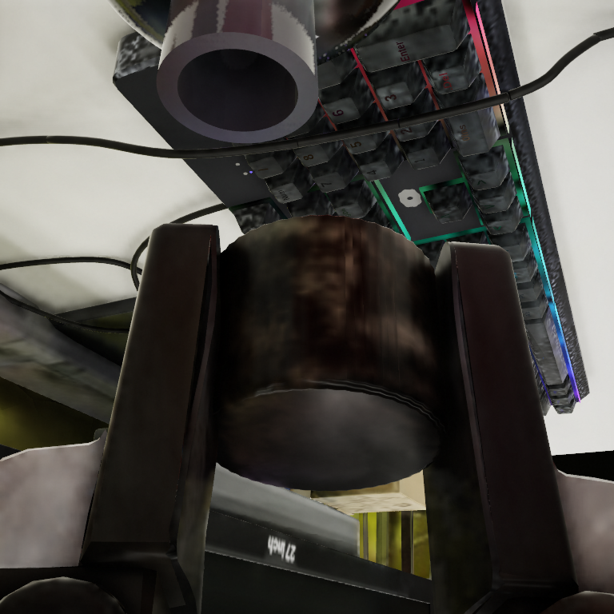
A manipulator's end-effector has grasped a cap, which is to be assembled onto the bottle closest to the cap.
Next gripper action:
Tilt the cap's tail end 10° further from the camera, pivoting on its leading end. Shift the cap 11.9 mm to the left and 1.2 mm further from the camera. Then slide it straight on.
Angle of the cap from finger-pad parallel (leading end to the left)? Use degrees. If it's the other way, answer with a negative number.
0
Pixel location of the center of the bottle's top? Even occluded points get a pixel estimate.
[237, 93]
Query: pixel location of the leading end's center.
[322, 289]
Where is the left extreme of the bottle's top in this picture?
[156, 89]
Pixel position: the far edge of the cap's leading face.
[314, 350]
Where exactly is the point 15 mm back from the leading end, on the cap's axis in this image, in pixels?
[321, 401]
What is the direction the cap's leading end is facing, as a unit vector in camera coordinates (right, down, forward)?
[0.02, -0.81, 0.59]
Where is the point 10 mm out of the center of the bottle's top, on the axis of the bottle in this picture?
[233, 152]
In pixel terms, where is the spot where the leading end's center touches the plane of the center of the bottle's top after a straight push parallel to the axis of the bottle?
[324, 92]
